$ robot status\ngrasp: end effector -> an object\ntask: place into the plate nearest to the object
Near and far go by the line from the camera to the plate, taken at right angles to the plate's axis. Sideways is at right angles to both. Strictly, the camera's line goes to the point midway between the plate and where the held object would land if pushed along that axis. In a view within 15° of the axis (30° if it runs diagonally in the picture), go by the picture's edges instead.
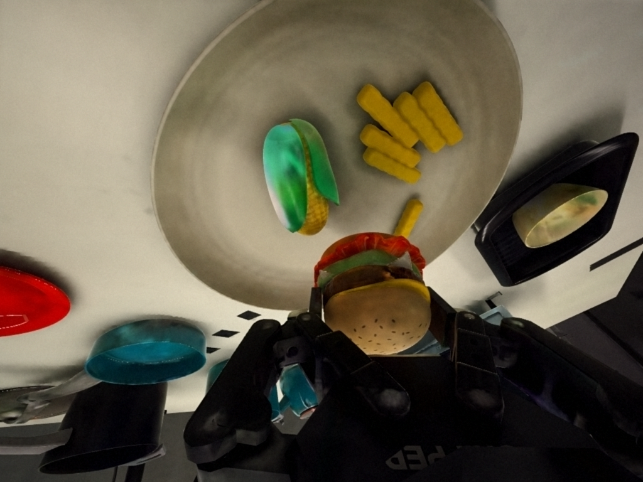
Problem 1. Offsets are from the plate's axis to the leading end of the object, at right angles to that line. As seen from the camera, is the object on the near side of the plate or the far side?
far

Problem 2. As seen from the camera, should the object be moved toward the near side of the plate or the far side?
near

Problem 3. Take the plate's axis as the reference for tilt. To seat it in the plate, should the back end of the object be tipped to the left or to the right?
right

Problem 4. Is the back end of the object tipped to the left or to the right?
left
